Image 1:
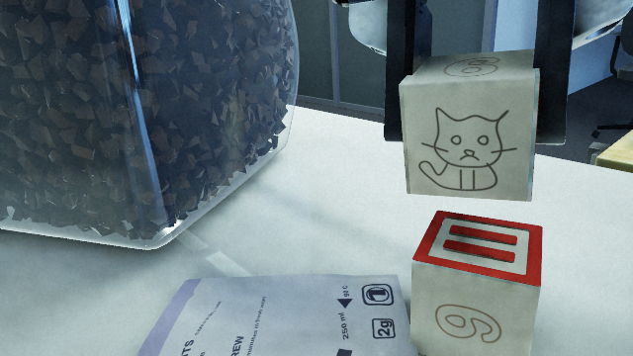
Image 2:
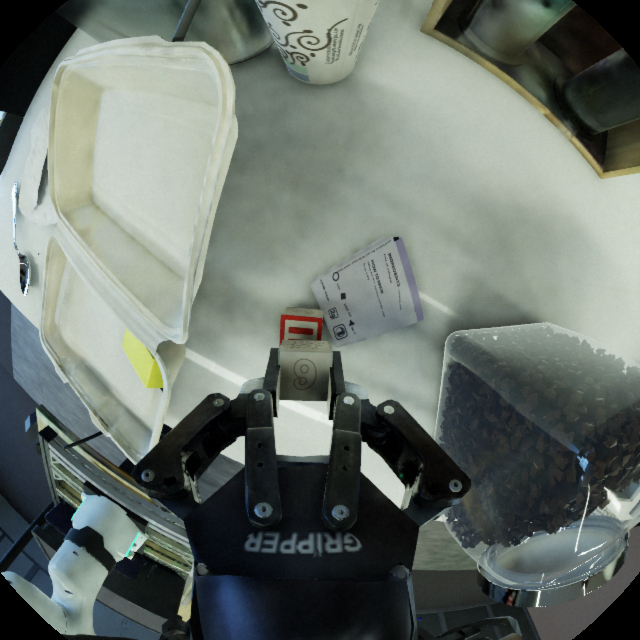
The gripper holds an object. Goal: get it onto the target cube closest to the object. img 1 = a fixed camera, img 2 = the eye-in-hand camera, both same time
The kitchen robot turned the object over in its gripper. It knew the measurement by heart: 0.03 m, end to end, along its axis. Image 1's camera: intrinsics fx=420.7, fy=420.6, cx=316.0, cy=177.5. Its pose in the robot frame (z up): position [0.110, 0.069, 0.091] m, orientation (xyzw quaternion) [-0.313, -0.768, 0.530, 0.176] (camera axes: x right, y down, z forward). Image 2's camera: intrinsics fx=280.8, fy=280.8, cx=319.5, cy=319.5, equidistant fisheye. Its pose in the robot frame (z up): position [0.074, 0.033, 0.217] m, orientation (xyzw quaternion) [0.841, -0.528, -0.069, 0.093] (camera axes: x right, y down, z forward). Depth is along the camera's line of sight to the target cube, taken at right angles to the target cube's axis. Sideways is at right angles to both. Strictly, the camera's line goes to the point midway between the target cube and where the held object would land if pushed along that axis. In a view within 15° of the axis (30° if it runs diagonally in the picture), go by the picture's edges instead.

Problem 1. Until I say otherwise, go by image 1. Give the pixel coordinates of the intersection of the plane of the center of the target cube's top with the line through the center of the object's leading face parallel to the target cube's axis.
[468, 216]
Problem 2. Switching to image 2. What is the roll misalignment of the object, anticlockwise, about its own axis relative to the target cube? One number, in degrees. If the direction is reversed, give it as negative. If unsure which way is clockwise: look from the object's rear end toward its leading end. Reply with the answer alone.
2
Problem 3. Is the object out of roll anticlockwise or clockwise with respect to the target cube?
anticlockwise
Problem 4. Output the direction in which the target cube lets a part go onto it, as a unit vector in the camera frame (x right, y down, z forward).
[0.02, -0.23, 0.97]
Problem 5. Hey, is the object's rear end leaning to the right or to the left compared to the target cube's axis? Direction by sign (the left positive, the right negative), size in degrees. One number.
-2
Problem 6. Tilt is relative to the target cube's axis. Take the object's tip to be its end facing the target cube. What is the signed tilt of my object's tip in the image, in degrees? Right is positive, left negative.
-2°
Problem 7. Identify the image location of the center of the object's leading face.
[305, 362]
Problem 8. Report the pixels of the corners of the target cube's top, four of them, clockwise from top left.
[280, 314], [323, 317], [319, 358], [278, 355]
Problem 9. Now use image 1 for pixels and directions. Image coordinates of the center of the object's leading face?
[472, 172]
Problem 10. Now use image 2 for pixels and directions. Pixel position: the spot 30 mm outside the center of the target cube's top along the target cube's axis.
[296, 351]
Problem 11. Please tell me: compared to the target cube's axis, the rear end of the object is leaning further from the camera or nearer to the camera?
nearer
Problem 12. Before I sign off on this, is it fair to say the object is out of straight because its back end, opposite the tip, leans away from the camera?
No
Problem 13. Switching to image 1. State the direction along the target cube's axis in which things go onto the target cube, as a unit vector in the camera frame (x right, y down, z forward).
[0.06, 0.92, 0.38]
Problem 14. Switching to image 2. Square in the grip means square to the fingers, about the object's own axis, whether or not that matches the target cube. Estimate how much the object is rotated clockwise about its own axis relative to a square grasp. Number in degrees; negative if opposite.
-1
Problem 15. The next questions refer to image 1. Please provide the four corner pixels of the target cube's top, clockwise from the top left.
[436, 208], [543, 224], [542, 286], [410, 258]
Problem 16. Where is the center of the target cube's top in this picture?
[480, 240]
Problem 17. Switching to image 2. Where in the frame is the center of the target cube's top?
[300, 337]
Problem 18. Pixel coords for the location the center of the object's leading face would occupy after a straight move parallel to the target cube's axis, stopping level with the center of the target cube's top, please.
[306, 354]
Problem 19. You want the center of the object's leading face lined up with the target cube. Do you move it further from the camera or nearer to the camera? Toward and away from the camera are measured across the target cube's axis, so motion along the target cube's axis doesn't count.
nearer
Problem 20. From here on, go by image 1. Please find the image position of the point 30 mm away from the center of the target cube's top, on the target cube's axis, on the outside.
[491, 130]
